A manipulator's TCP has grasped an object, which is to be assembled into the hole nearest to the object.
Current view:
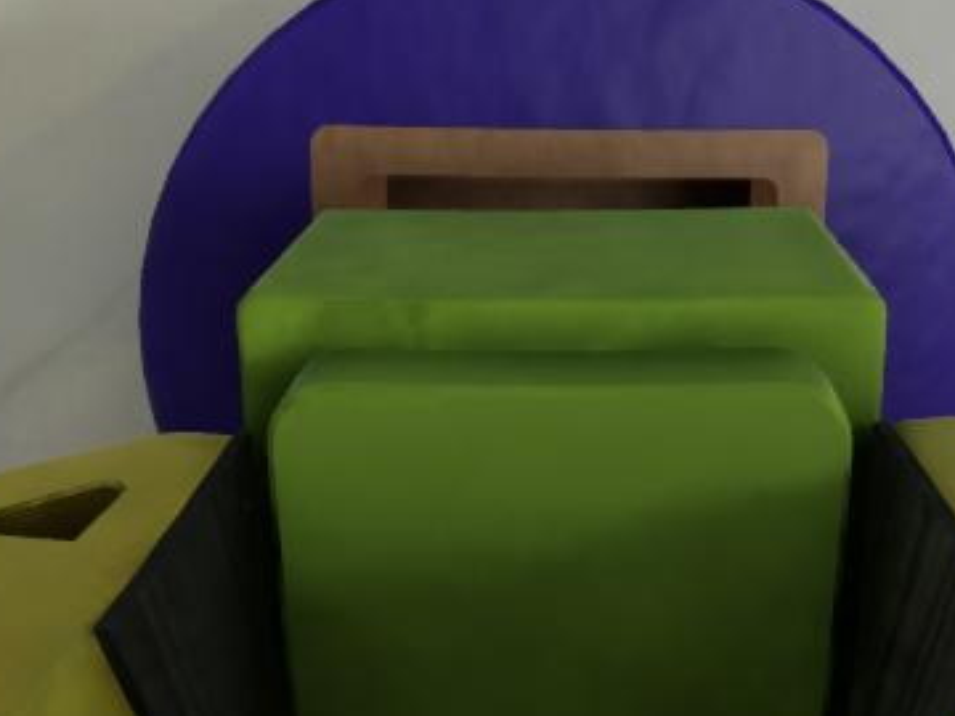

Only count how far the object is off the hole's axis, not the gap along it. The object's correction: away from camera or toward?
Away from the camera.
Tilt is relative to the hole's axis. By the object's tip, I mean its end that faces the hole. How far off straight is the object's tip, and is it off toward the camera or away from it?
3°, away from the camera
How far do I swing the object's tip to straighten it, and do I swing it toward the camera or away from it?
3°, toward the camera
